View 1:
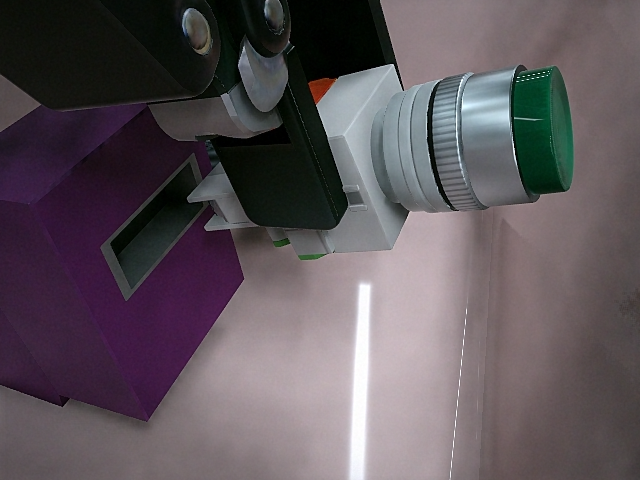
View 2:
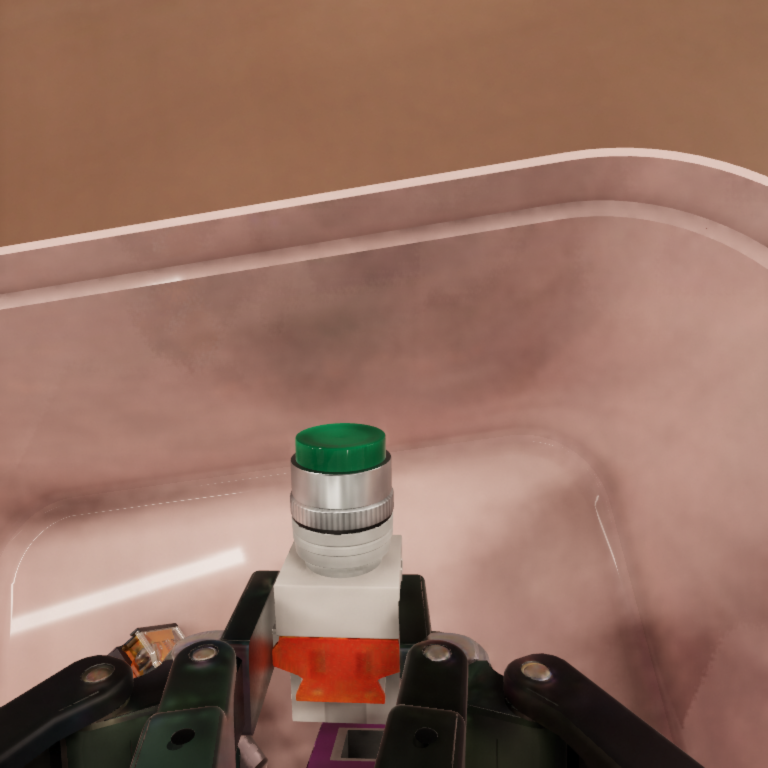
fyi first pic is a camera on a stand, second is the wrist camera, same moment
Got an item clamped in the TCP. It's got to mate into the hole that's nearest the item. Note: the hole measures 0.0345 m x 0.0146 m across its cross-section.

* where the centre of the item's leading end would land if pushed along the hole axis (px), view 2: (348, 751)
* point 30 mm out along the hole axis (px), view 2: (401, 638)
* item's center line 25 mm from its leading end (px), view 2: (345, 632)
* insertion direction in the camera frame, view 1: [-0.92, -0.14, 0.36]
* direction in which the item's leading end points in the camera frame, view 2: [0.01, 0.98, 0.20]
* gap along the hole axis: 11.4 mm

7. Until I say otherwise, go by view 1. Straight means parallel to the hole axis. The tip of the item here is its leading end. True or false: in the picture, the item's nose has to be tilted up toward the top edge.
True
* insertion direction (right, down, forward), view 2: [0.02, 1.00, -0.07]

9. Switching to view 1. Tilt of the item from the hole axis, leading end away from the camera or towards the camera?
away

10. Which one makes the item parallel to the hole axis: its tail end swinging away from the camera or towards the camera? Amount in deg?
away, 11°
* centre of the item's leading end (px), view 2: (348, 709)

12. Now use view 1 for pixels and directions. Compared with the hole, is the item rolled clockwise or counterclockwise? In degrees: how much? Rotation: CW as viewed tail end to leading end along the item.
counterclockwise, 1°
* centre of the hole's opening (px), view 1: (161, 222)
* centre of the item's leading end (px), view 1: (226, 180)
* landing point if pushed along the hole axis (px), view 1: (189, 176)

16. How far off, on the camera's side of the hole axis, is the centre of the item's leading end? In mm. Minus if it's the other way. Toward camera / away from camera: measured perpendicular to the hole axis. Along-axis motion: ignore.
-9.4

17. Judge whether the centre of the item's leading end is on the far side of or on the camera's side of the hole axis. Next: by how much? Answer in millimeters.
far side, 9.4 mm
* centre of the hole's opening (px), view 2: (403, 744)

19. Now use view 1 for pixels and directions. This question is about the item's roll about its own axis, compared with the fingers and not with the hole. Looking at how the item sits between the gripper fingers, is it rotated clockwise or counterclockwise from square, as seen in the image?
Clockwise
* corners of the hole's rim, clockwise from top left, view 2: (347, 729), (461, 732), (464, 761), (340, 757)
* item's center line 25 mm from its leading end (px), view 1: (306, 168)

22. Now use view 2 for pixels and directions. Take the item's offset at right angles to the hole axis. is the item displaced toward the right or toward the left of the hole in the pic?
toward the left

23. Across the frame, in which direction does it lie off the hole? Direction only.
left
